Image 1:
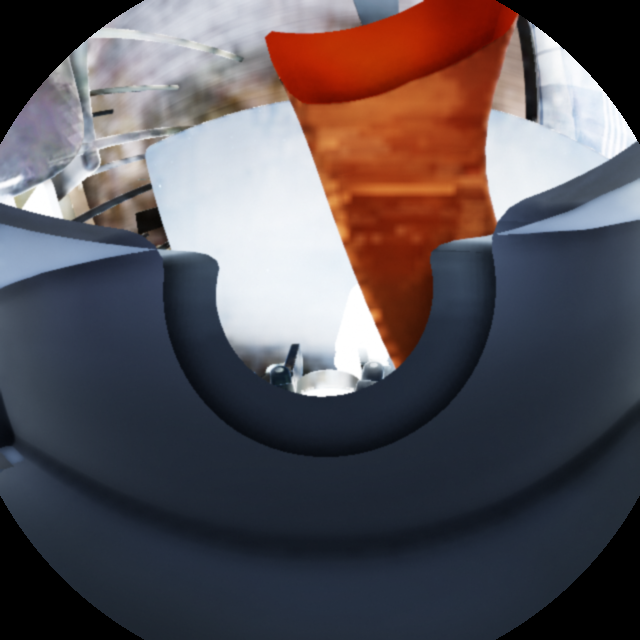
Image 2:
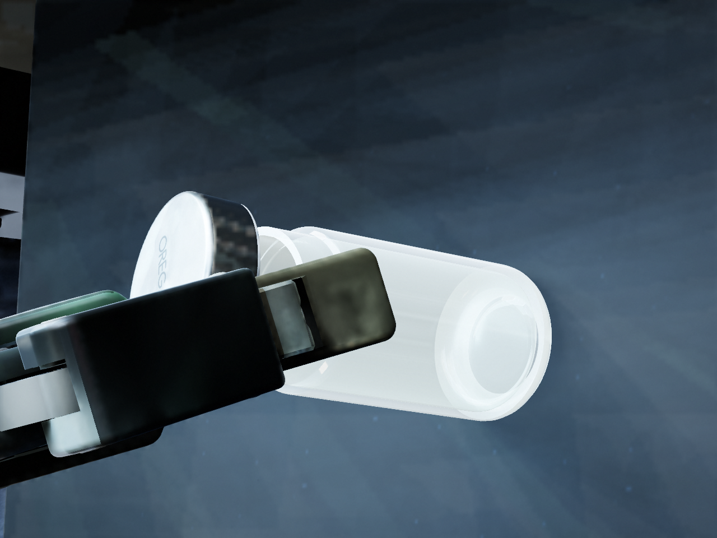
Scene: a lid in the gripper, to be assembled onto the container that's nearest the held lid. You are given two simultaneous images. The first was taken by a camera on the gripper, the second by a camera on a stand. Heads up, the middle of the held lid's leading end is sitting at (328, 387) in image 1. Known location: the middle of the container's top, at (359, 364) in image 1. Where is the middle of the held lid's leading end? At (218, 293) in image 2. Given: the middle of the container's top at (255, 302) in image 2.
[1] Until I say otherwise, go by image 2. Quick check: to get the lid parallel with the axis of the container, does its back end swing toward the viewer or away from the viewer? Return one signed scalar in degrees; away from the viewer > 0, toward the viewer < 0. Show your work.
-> Leading end at (218, 293)
10 mm back along its center line: (179, 284)
If it were straight, that would be at (184, 288)
The difference has a component of 6.5 px away from the viewer
At about 2.6 px/mm, that's 6.5 / 2.6 = 2.5 mm
Its back end leans asin(2.5 / 10) = 14° that way, so its leading end points toward the viewer
Answer: -14

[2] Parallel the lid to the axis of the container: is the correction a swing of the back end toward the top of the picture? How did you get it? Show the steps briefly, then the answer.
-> Leading end at (218, 293)
10 mm back along its center line: (179, 284)
If it were straight, that would be at (184, 288)
The difference has a component of 2.4 px toward the top of the picture
At about 4.28 px/mm, that's 2.4 / 4.28 = 0.6 mm
Its back end leans asin(0.6 / 10) = 3° that way, so its leading end points toward the bottom of the picture
Answer: No

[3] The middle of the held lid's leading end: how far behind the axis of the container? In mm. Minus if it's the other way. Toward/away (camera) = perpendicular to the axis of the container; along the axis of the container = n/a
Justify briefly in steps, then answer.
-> Image 2: leading end at (218, 293), container at (255, 302)
Image 1: leading end at (328, 387), container at (359, 364)
Let g be the gap along the axis, d the offset away from image 2's camera, and s the offset downward in image 2
s ≈ -0.7 mm
In image 2 it looks 9.0 mm out along the axis: 0.78 g + 0.63 d = 9.0
In image 1 it looks -17.3 mm across the axis (right is positive): 0.99 d + 0.11 s = -17.3
Solving: g = 25.6 mm, d = -17.4 mm
Answer: -17.4

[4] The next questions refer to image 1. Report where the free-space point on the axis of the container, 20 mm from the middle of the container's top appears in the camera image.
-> (355, 386)

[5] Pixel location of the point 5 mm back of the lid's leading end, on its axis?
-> (328, 393)

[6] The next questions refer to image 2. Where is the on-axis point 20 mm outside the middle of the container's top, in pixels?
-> (192, 292)

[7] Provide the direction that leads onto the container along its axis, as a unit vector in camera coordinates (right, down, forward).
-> [0.74, 0.13, 0.66]

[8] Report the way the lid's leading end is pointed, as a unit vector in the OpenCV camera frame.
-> [0.87, 0.21, 0.45]

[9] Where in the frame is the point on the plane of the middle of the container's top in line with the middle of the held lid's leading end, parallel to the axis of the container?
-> (300, 307)

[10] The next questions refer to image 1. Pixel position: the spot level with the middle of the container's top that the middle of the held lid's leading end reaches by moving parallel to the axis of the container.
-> (336, 359)
